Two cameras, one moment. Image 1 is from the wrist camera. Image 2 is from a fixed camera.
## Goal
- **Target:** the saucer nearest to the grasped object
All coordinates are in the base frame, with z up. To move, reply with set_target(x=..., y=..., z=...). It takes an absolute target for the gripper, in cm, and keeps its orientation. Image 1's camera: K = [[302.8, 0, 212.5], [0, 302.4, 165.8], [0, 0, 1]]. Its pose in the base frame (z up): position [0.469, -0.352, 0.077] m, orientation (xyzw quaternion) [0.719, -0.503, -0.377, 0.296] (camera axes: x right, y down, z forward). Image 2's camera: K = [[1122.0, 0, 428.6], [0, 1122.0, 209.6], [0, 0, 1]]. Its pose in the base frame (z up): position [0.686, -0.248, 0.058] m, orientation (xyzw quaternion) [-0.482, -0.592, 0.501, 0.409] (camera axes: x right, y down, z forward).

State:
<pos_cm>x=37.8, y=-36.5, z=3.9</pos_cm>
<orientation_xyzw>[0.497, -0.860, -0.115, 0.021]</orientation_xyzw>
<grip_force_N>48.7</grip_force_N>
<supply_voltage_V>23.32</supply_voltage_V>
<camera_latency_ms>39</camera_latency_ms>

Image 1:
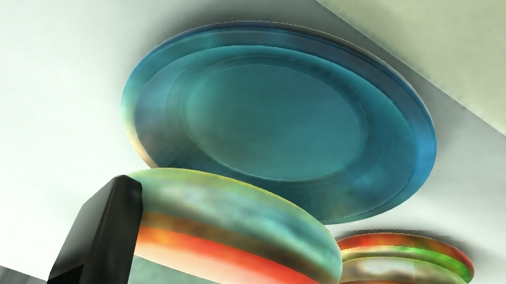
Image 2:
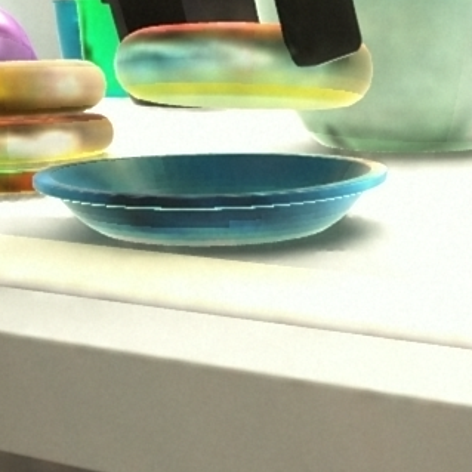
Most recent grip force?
48.7 N

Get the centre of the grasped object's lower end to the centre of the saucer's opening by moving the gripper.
set_target(x=38.7, y=-37.2, z=2.0)
